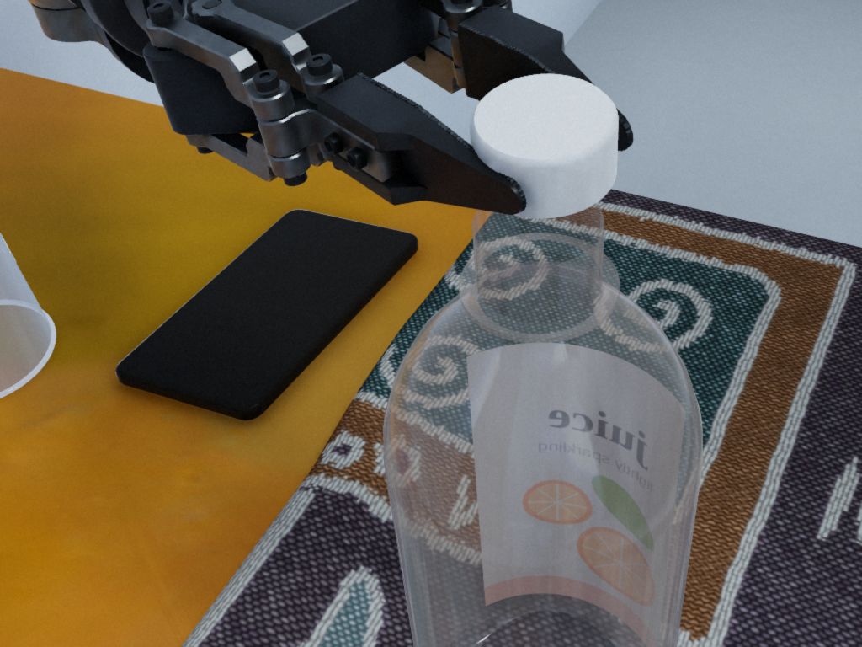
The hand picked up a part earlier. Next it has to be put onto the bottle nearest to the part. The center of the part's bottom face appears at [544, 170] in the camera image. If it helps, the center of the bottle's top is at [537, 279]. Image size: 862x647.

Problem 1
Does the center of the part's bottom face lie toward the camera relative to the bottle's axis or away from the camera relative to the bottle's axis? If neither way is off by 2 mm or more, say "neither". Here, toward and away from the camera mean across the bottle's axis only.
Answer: Away
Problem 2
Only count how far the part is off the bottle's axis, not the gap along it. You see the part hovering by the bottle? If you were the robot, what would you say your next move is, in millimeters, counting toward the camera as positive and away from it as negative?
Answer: +14.6 mm
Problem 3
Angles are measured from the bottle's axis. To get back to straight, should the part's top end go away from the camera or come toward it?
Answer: Away
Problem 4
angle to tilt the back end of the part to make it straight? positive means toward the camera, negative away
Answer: -4.7°
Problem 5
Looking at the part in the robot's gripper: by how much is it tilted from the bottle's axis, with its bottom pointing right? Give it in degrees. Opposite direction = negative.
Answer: 0.9
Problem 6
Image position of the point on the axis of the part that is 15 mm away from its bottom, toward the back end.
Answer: [543, 116]
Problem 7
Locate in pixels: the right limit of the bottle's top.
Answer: [619, 278]
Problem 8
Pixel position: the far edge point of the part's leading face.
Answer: [543, 125]
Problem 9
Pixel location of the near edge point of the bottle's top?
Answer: [538, 335]
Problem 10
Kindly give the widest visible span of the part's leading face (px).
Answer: 143 px
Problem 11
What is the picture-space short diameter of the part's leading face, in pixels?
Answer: 92 px
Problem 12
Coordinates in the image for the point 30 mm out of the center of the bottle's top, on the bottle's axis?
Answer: [535, 172]
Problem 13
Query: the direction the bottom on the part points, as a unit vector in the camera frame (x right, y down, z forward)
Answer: [0.10, 0.67, 0.74]
